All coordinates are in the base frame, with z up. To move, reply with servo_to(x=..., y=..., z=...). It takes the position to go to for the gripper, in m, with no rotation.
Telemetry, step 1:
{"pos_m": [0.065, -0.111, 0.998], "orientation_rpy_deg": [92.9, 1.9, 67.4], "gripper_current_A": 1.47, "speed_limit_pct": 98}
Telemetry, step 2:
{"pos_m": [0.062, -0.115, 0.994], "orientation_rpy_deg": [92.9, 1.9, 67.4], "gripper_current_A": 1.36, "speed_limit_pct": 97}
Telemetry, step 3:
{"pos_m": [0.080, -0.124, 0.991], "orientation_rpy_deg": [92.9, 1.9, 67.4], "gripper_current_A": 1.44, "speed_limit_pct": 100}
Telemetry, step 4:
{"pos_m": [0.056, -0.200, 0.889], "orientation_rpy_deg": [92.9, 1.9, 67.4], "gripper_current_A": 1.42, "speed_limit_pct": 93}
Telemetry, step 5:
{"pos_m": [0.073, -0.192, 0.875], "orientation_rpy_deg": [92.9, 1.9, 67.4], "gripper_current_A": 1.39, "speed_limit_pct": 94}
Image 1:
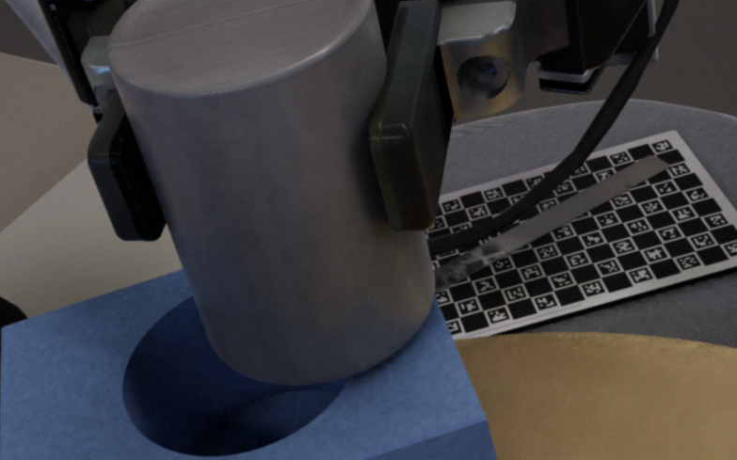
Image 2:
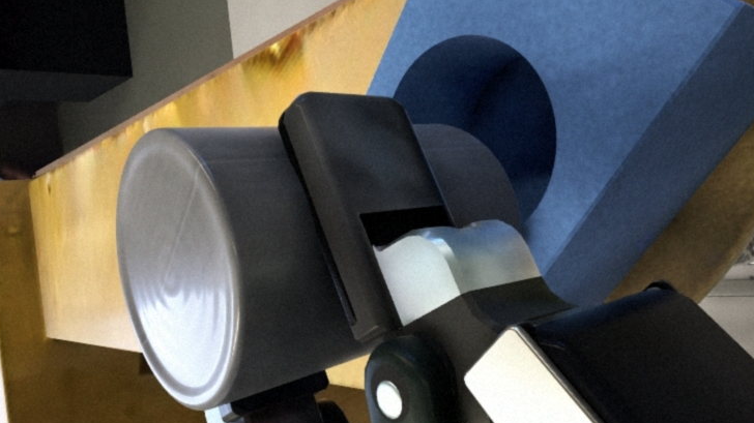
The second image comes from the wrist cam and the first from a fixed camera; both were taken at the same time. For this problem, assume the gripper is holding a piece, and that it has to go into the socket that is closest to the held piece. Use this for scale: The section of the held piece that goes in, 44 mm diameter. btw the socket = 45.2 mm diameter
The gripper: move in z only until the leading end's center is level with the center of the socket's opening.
servo_to(x=0.073, y=-0.192, z=0.873)

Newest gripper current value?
1.39 A

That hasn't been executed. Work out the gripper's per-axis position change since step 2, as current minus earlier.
[0.011, -0.077, -0.119]
